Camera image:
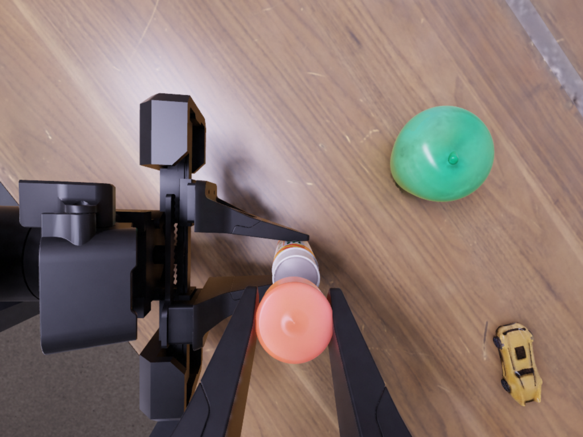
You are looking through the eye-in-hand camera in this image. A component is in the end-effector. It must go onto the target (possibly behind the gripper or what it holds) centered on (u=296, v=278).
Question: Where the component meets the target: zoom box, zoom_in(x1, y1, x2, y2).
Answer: zoom_in(230, 210, 380, 360)
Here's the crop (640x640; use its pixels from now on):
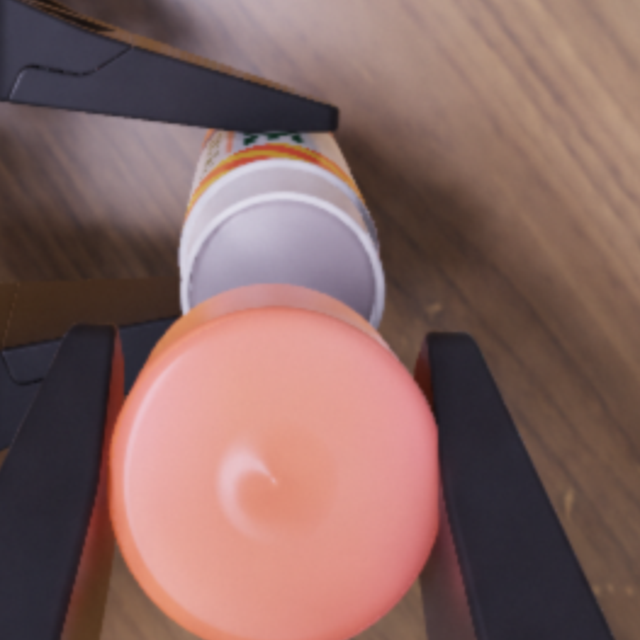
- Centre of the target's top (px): (283, 293)
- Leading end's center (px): (271, 425)
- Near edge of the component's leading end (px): (259, 283)
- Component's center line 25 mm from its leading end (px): (276, 482)
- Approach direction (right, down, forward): [-0.02, -0.07, 1.00]
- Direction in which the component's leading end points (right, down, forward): [-0.01, 0.12, 0.99]
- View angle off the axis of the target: 15.6 degrees
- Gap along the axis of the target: 0.029 m
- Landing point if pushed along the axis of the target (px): (266, 334)
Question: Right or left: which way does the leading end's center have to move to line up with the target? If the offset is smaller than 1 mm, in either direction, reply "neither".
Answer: Right
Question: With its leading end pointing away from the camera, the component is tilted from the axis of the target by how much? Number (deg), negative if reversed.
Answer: 11.2
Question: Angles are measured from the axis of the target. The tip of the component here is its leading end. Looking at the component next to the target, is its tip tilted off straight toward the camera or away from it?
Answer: Its tip is tilted off away from the camera.
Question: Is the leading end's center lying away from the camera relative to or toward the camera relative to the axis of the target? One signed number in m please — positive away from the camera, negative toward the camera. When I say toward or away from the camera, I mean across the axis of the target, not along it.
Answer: 0.005
